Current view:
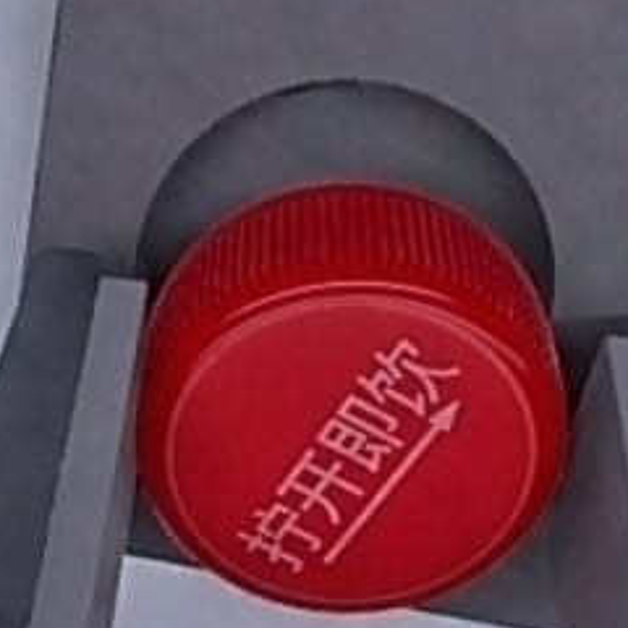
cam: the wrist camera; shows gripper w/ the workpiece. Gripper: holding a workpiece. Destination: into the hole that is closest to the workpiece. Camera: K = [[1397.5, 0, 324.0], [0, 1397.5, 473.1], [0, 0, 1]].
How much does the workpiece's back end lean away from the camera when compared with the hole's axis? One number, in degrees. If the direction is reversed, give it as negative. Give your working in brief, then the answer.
If it were straight, the workpiece would be seen about 25° from end-on
It's seen about 31° from end-on
Its back end leans 31 - 25 = 6° further from the camera, so its leading end points nearer to the camera
So: 6

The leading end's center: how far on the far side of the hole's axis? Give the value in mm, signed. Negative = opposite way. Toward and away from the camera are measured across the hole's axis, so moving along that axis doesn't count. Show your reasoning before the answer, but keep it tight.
Leading end at (346, 366), hole at (344, 291)
Gap along the axis ≈ 3.9 mm
Pushed straight in, it lands at (346, 345)
Its miss has a component of 53.5 px further from the camera
Scale that way ≈ 12.22 px/mm
Offset = 53.5 / 12.22 = 4.4 mm
So: 4.4
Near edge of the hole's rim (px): (339, 79)
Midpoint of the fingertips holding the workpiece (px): (360, 395)
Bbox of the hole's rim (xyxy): [135, 79, 555, 475]
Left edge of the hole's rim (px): (134, 296)
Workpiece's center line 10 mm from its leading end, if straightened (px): (348, 427)
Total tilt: 7°
